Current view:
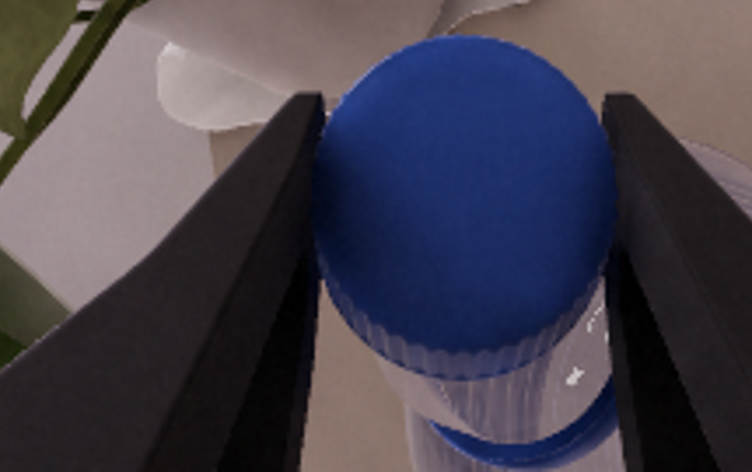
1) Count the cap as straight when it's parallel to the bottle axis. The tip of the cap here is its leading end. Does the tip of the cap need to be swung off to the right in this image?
Yes.
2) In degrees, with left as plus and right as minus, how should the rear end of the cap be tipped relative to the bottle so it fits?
+26°
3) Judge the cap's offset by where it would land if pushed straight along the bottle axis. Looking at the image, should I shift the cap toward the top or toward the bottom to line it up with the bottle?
Shift it toward the bottom of the image.
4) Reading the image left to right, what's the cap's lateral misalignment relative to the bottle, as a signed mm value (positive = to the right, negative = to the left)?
+2 mm
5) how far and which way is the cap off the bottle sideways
2 mm right
